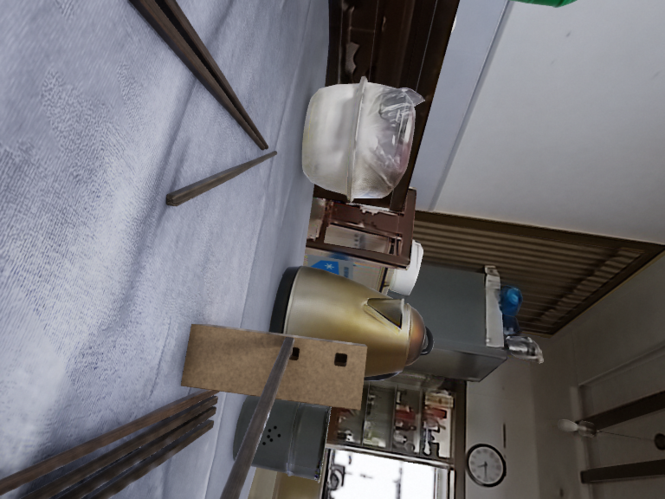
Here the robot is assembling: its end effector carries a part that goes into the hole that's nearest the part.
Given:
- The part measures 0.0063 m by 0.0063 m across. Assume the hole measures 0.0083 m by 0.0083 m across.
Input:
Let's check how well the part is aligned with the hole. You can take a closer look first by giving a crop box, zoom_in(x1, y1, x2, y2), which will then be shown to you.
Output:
zoom_in(250, 280, 350, 380)
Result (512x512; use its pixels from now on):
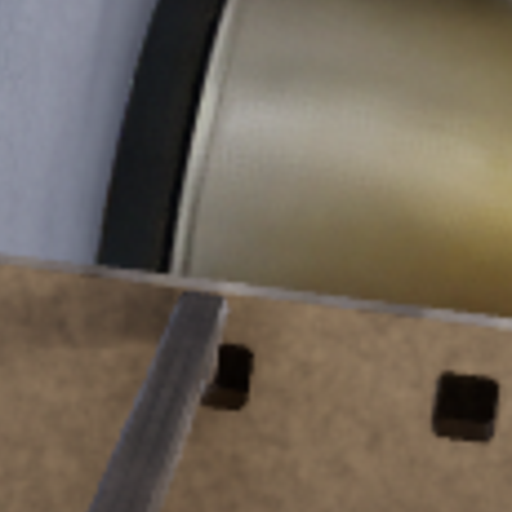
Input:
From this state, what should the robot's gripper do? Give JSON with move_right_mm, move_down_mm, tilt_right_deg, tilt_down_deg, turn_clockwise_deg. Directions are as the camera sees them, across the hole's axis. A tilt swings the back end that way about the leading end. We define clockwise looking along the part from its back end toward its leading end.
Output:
{"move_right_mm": 1.5, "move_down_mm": 8.3, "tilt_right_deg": 0, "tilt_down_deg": -16, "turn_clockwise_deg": -5}
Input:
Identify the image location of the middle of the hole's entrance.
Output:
(218, 375)
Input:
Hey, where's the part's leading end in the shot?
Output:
(203, 311)
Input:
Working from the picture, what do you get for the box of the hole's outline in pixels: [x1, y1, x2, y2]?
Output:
[181, 338, 255, 412]
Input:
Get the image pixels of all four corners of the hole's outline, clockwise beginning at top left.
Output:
(191, 338), (255, 346), (246, 412), (181, 404)
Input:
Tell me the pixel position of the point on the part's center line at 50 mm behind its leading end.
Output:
(146, 456)
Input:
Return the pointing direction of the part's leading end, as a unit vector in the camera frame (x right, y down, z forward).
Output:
[0.02, -0.10, 0.99]
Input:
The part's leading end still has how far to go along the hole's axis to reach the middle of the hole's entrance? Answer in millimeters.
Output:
Can't tell exactly when looking along the axis: roughly 0 to 12 mm. A look from the side would help.
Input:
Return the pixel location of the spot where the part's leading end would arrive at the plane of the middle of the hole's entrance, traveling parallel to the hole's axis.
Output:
(208, 310)
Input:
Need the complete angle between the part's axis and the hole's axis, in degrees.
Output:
15.8°
